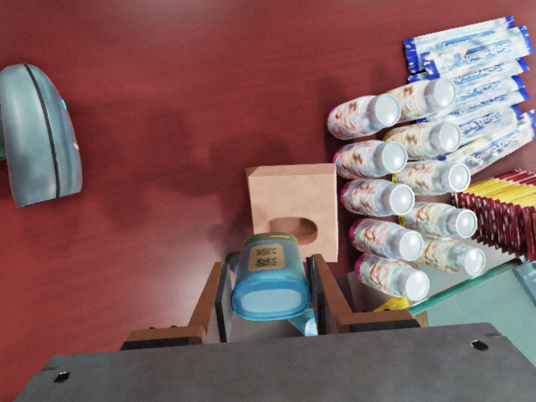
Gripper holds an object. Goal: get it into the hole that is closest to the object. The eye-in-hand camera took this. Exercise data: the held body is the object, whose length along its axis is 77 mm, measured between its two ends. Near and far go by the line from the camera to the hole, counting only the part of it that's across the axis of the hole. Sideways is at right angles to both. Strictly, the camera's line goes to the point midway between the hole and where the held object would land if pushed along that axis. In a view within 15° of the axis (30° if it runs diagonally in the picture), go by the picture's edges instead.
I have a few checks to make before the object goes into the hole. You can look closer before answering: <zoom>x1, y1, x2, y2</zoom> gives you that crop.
<zoom>170, 160, 370, 360</zoom>
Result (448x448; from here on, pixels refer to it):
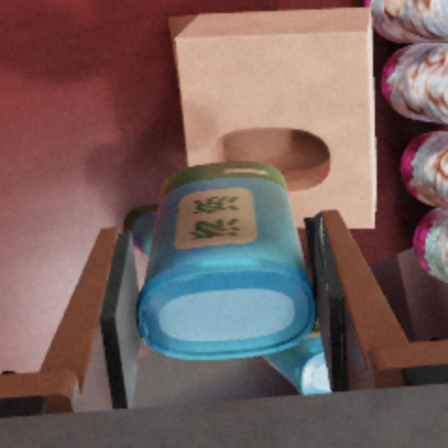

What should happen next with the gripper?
Swing the object's tail end 9.3° left and 8.5° to the far side, pivoting on its leading end. Shift the object 9.6 mm right. Then guide it straight in.

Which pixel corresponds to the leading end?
(224, 194)

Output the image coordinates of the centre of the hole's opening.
(270, 160)

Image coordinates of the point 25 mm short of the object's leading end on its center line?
(224, 225)

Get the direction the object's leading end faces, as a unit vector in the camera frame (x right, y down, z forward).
[0.00, -0.23, 0.97]

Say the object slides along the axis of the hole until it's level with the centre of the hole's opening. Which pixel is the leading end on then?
(244, 150)
